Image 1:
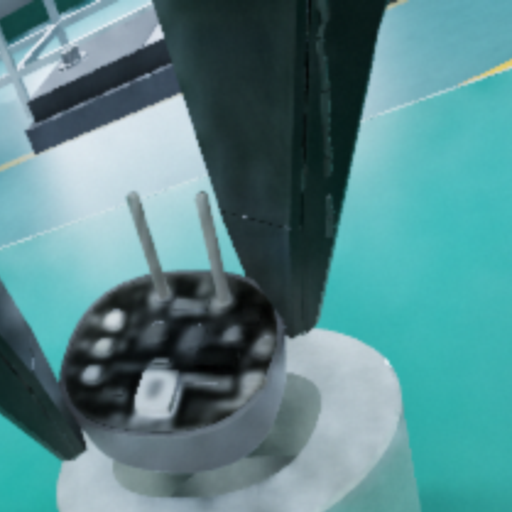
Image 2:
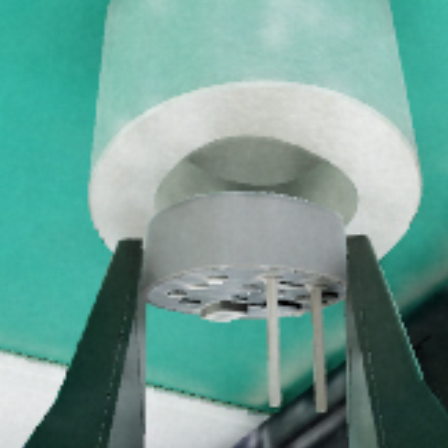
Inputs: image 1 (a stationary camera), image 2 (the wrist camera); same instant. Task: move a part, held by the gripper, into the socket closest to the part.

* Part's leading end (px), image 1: (183, 398)
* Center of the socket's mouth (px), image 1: (211, 431)
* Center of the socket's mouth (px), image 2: (257, 203)
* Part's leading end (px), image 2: (246, 220)
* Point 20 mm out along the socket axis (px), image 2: (262, 322)
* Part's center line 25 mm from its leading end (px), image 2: (250, 409)
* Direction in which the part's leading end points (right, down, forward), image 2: [-0.06, -0.88, 0.48]
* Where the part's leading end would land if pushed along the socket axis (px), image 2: (245, 192)
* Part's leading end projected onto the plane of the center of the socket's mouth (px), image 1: (195, 428)
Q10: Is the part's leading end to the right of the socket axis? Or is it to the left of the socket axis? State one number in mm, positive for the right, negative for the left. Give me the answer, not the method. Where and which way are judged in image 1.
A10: -1.9
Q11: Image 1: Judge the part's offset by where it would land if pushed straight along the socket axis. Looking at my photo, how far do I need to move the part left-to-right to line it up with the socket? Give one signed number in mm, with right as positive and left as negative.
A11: +1.9 mm
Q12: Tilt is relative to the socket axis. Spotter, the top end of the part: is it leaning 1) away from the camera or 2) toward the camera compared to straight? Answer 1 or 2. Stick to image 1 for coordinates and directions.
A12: 2
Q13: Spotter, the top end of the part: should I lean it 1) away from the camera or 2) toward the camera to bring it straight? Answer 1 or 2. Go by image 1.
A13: 1
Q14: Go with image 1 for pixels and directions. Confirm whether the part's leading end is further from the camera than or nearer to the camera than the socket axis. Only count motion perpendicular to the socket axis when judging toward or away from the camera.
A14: Further
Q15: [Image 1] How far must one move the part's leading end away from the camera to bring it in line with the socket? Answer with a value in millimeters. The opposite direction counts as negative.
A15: -2.4
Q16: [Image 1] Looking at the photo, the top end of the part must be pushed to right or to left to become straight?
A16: left
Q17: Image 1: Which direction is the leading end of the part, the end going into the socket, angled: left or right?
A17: left
